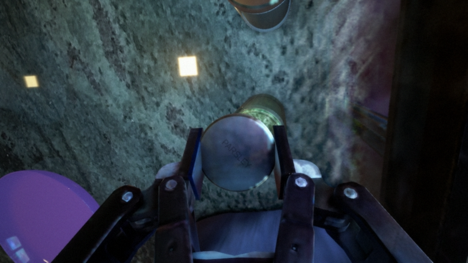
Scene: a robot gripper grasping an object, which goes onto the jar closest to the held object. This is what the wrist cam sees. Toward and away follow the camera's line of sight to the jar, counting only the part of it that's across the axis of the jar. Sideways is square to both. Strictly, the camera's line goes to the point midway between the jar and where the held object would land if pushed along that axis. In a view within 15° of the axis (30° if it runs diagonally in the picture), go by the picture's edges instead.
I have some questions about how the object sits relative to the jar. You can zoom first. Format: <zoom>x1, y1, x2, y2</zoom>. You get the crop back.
<zoom>160, 70, 310, 220</zoom>
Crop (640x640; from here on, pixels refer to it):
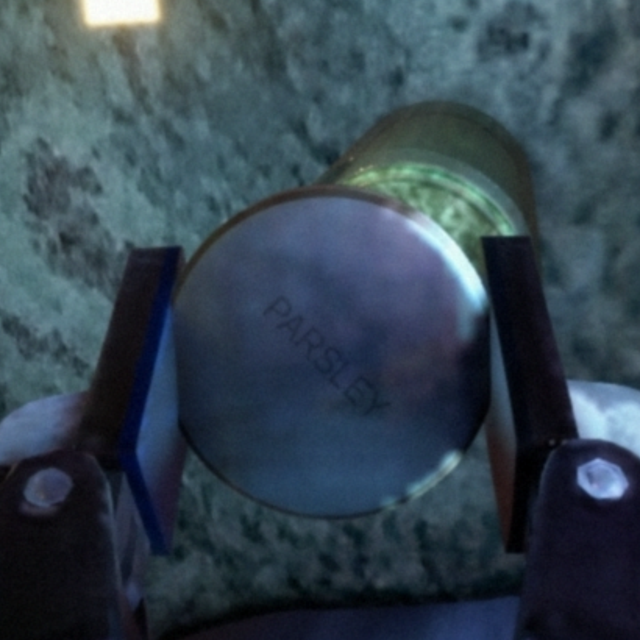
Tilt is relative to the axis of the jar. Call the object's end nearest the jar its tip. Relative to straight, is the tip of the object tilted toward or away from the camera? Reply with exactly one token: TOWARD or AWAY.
AWAY
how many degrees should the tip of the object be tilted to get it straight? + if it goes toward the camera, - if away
+12°
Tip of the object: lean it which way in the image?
Right
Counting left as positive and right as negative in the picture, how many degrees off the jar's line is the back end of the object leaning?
-4°
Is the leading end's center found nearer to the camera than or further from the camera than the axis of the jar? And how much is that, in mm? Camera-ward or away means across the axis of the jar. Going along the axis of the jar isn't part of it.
further, 5.8 mm
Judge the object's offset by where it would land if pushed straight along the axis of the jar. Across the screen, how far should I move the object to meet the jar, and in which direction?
6.8 mm to the right
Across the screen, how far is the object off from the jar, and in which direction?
6.8 mm to the left
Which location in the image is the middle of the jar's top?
(400, 296)
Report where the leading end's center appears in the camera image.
(330, 339)
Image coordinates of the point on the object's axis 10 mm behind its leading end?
(328, 353)
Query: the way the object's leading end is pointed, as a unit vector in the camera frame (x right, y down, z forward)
[0.05, -0.11, 0.99]
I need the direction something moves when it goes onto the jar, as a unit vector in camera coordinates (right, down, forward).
[0.19, -0.27, 0.94]
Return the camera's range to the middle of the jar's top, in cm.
14.9 cm
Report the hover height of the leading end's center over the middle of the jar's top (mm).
13.1 mm
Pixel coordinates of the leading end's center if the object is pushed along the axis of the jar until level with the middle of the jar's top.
(345, 311)
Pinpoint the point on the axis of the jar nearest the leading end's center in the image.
(390, 324)
